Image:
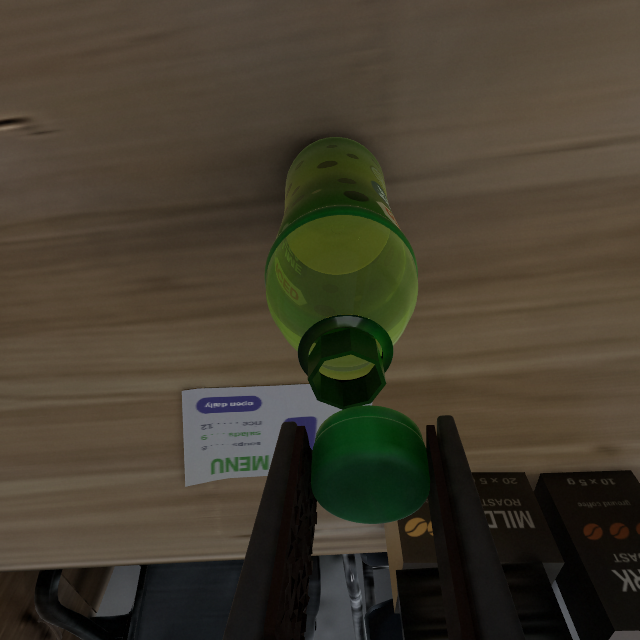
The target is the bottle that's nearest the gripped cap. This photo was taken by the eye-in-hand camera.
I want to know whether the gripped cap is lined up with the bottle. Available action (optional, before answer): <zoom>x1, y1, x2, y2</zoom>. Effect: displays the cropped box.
<zoom>260, 240, 500, 480</zoom>
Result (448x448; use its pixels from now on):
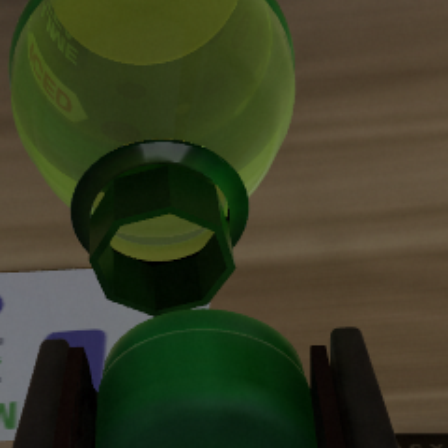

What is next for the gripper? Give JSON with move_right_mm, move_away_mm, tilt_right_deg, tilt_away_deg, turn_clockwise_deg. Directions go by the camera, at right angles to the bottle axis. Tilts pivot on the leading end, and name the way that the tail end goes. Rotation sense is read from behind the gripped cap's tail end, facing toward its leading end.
{"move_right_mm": -4.7, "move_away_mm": -2.0, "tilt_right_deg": 3, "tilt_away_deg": 0, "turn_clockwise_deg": 0}
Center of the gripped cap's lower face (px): [202, 380]
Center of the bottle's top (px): [162, 264]
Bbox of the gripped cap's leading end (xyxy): [102, 308, 304, 442]
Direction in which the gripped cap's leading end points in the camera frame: [0.06, -0.56, 0.82]

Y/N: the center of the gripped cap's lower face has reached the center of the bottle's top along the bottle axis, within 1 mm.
No
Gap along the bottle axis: 23.1 mm
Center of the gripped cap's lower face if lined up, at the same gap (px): [169, 373]
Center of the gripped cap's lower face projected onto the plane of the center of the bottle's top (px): [191, 271]
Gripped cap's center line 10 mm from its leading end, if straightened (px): [208, 438]
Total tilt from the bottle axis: 3 degrees
